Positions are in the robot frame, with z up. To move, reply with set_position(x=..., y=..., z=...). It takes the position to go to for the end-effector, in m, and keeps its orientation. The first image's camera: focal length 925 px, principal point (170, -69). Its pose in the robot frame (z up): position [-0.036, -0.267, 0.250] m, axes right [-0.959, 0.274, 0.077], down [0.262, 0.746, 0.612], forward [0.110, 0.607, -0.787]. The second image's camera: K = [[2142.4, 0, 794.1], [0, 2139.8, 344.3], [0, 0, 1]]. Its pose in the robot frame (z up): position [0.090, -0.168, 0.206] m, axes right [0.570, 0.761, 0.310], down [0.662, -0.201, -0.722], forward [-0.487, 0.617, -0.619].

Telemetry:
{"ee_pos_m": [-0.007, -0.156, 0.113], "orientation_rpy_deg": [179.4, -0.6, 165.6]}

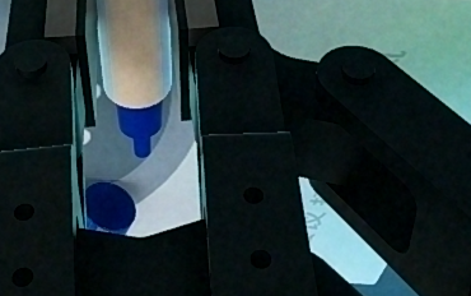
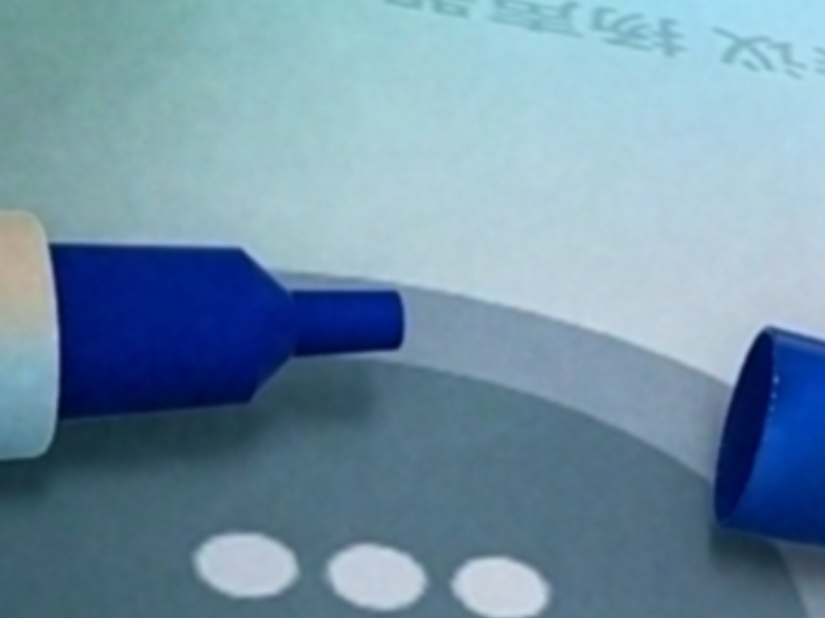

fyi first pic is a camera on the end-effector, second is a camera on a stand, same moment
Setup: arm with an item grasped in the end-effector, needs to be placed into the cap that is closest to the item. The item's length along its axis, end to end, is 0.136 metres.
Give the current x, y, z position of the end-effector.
[-0.007, -0.156, 0.113]
